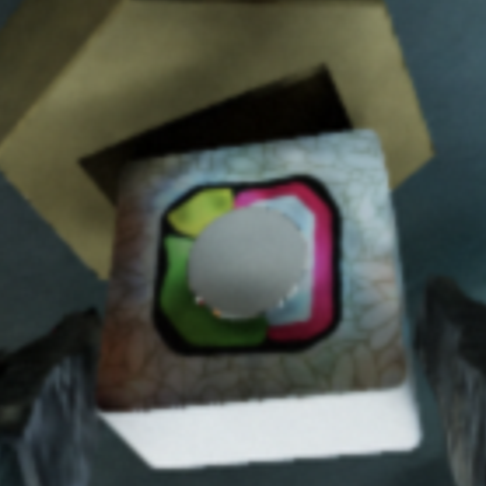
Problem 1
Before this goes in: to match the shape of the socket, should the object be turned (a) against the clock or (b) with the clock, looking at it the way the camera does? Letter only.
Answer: a
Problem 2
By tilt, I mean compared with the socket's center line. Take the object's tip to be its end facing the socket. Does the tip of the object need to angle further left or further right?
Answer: Further left
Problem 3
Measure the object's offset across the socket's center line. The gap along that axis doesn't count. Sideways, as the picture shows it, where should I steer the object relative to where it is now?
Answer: Further left
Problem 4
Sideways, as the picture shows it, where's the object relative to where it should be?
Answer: Too far right
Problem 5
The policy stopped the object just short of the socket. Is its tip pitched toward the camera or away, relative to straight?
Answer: Its tip is pitched toward the camera.
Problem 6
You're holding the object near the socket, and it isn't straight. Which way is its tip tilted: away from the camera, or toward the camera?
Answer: toward
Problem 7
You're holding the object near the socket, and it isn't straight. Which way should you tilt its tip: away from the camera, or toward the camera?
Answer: away
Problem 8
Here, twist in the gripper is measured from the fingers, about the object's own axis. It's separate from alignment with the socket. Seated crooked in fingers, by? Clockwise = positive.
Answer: -8°
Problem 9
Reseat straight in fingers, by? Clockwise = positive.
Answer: +8°
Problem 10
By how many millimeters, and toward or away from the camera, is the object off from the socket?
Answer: 2.9 mm away from the camera.
